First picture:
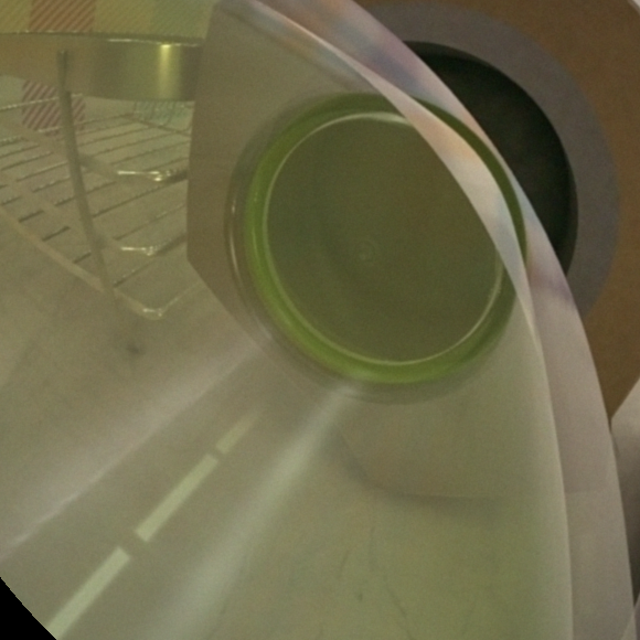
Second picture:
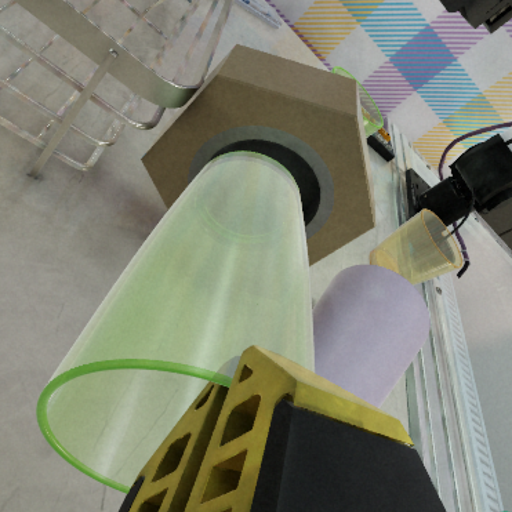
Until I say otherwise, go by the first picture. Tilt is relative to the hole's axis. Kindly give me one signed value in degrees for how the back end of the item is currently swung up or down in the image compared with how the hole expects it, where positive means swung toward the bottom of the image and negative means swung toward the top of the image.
-4°
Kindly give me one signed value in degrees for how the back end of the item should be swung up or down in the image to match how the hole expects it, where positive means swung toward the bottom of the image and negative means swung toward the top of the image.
+4°
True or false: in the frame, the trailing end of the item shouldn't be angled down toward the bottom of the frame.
False
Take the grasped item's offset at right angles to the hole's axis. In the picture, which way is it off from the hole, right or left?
left
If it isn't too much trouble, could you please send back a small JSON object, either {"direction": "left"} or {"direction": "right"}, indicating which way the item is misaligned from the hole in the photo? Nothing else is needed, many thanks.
{"direction": "left"}
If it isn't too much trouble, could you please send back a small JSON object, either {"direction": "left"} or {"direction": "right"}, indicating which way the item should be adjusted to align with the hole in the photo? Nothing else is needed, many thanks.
{"direction": "right"}
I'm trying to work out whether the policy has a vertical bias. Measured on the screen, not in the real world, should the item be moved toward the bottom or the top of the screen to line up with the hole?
Top
